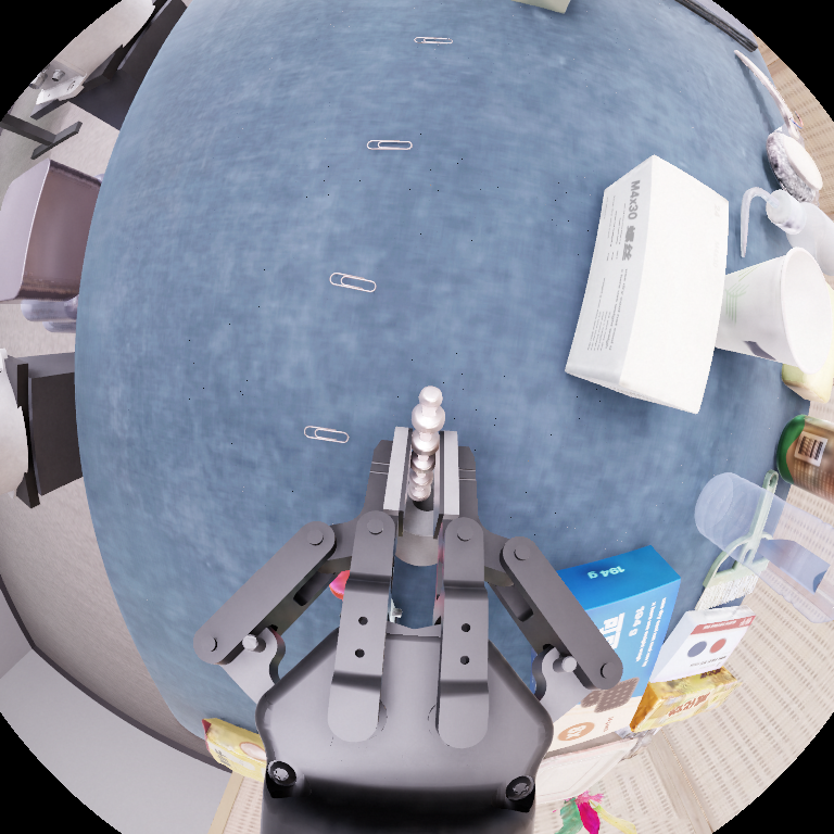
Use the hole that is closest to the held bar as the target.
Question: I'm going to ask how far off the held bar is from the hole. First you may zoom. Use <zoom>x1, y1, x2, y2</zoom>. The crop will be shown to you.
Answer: <zoom>370, 420, 490, 540</zoom>
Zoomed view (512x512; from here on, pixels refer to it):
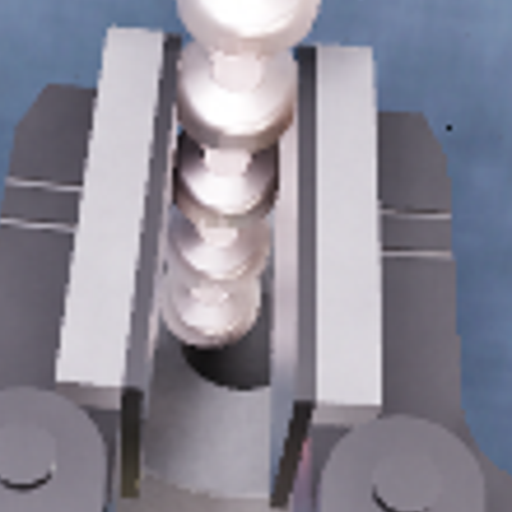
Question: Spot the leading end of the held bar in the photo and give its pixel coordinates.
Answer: x=208, y=304
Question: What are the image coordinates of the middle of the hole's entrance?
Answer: x=240, y=338
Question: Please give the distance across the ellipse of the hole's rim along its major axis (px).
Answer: 121
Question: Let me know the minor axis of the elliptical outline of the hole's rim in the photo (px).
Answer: 101
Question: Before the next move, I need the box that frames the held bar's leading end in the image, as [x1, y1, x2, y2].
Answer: [159, 259, 257, 349]
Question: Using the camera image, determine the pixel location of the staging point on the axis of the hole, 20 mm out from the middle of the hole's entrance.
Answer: x=254, y=239
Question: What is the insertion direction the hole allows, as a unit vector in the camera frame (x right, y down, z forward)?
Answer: [-0.05, 0.72, 0.69]
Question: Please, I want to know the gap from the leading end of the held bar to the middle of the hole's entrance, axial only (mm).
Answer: 4.2
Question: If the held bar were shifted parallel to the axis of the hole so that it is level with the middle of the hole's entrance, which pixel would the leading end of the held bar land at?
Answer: x=206, y=323
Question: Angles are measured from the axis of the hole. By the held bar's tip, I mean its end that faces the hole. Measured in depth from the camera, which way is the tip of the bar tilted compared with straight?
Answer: Away from the camera
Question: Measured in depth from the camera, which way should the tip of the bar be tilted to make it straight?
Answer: Toward the camera
